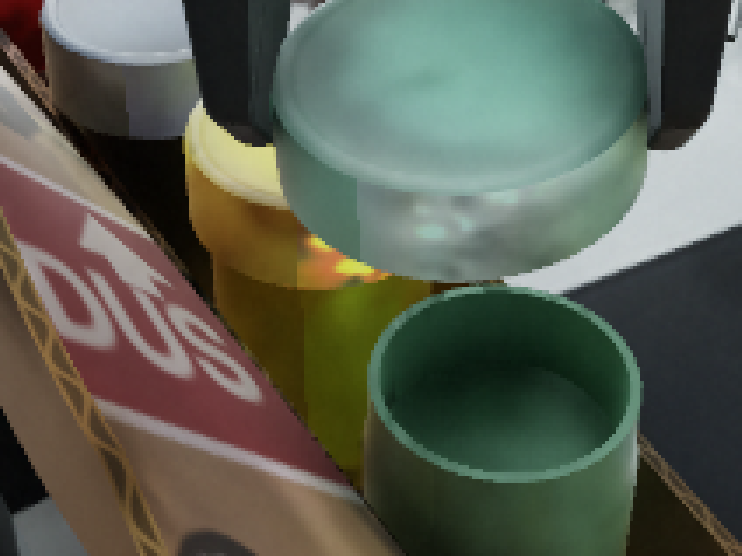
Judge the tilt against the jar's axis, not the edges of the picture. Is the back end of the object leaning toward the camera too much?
Yes
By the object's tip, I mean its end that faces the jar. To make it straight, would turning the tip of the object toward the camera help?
Yes
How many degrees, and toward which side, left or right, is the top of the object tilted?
3 degrees, left
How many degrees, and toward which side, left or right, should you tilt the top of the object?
3 degrees, right
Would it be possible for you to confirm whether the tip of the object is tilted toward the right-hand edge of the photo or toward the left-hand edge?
It is tilted toward the right-hand edge.
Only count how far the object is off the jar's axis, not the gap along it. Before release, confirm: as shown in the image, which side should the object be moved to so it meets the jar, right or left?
Right
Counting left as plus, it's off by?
4.8 mm
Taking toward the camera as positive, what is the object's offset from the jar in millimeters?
0.9 mm
